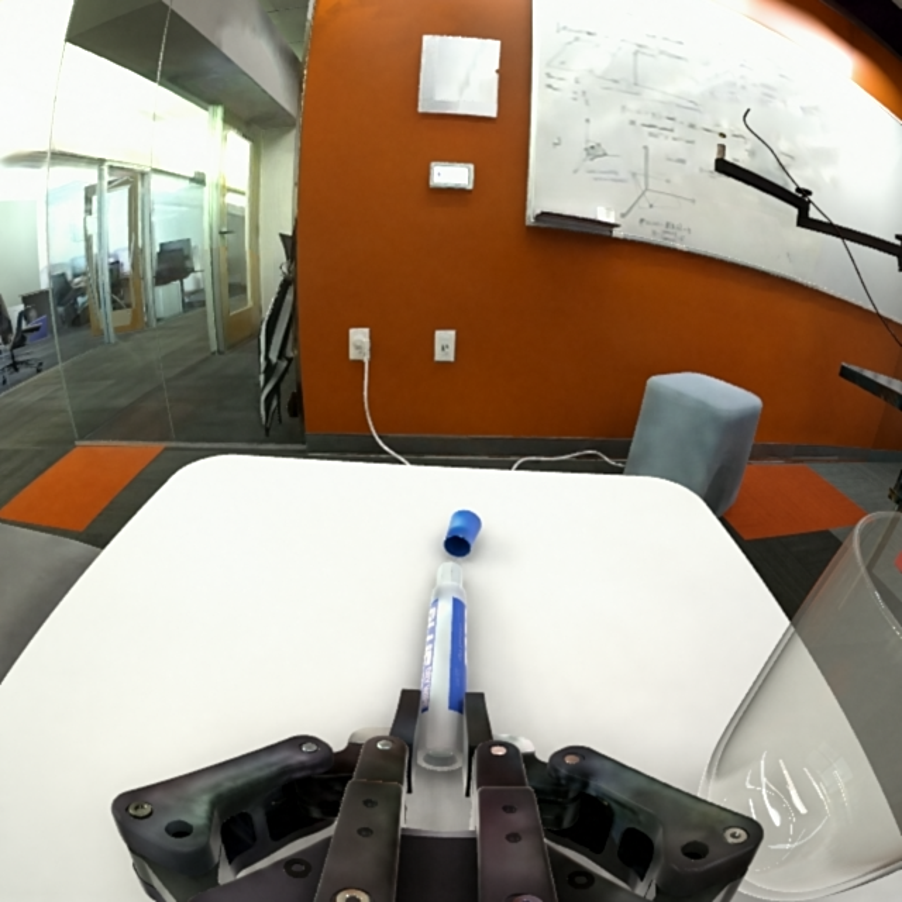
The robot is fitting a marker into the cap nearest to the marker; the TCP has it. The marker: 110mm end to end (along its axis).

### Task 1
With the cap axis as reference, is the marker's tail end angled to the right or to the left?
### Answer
right

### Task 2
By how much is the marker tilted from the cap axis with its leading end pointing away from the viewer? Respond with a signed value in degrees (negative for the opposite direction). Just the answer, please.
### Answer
7

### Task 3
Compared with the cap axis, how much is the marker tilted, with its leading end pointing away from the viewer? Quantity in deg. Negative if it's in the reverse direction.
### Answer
7

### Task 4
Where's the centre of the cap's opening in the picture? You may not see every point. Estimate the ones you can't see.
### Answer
(457,546)

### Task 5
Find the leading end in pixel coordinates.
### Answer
(450,571)

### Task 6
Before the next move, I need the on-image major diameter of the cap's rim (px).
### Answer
26

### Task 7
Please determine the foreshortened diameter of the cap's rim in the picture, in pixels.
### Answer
20

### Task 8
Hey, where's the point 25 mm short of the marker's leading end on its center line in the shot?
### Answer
(448,602)

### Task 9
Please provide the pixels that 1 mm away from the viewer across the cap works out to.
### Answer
1.4

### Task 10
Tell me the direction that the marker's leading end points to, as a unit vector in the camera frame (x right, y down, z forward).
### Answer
[0.03, -0.36, 0.93]

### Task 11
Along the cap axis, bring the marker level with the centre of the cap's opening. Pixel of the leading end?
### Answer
(457,551)
